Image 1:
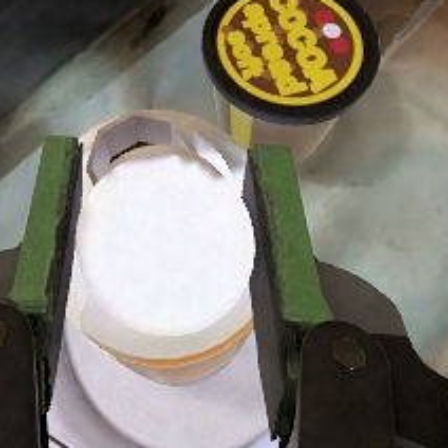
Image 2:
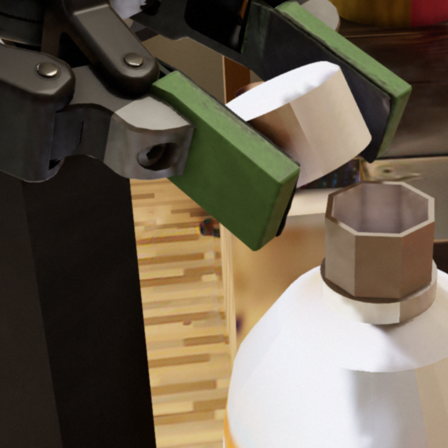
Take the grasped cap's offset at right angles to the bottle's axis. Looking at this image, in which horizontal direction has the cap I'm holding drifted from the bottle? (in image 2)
To the left.

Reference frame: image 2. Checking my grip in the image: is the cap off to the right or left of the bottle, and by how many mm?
Left, 17.2 mm

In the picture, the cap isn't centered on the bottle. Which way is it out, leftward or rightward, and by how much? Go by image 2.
Leftward, 17.2 mm

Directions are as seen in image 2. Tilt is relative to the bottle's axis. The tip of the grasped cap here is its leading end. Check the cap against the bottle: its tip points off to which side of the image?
Right

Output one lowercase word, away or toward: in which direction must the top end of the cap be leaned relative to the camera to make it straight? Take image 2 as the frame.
toward

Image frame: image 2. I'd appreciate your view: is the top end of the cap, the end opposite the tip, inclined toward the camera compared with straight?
No

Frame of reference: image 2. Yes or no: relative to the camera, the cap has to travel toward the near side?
Yes
